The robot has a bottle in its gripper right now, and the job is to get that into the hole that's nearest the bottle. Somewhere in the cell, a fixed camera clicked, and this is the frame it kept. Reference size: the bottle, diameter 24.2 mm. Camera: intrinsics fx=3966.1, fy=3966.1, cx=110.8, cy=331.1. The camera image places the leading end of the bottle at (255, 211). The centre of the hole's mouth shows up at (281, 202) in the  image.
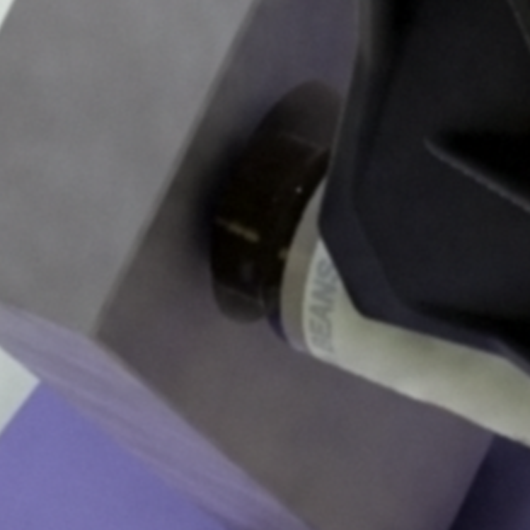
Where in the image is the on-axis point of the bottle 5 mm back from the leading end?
(294, 227)
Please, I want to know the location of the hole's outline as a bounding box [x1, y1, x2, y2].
[210, 80, 348, 324]
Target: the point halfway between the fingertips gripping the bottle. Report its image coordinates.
(406, 208)
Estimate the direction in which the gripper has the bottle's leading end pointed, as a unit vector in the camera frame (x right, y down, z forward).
[-0.82, -0.35, 0.45]
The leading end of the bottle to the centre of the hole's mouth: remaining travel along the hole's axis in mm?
3 mm
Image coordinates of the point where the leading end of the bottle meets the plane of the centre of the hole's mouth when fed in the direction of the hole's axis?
(233, 202)
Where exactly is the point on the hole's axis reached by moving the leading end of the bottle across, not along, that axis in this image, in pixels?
(303, 211)
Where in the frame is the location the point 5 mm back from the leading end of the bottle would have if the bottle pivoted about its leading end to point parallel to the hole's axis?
(294, 226)
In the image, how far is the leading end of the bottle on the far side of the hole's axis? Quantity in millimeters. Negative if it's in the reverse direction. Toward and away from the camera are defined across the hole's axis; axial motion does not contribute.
-11
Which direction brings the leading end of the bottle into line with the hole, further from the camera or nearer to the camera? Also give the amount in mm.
11 mm further
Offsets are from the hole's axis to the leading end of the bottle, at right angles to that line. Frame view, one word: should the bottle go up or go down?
up
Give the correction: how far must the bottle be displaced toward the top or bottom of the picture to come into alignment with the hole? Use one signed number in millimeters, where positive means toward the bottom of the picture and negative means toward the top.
-2 mm
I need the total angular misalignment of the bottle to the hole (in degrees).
0.8
